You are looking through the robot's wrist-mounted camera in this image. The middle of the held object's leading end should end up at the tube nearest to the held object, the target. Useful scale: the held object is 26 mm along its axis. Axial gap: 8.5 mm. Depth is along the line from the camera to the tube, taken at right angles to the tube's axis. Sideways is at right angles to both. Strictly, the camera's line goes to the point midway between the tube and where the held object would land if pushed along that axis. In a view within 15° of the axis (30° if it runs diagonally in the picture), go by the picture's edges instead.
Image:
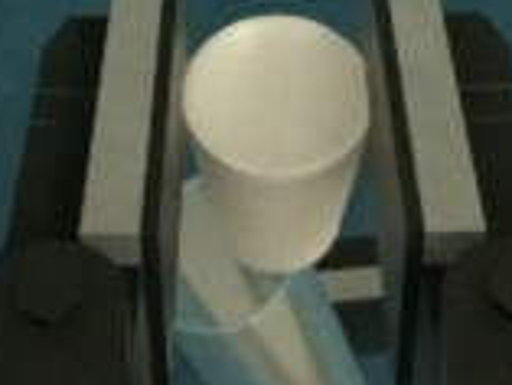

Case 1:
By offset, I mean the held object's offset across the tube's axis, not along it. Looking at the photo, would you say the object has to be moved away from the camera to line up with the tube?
Yes
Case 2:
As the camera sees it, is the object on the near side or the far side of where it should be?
the near side
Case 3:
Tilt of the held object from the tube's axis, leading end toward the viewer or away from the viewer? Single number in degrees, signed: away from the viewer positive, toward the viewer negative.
-1
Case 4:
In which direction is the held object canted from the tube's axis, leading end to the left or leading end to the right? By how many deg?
left, 13°
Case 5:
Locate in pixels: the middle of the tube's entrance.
(215, 248)
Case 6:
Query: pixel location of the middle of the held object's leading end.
(276, 216)
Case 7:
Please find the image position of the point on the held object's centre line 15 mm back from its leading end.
(277, 147)
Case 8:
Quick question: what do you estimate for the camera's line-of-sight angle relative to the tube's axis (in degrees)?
25°
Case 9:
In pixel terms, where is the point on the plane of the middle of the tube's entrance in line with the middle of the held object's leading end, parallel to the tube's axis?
(288, 243)
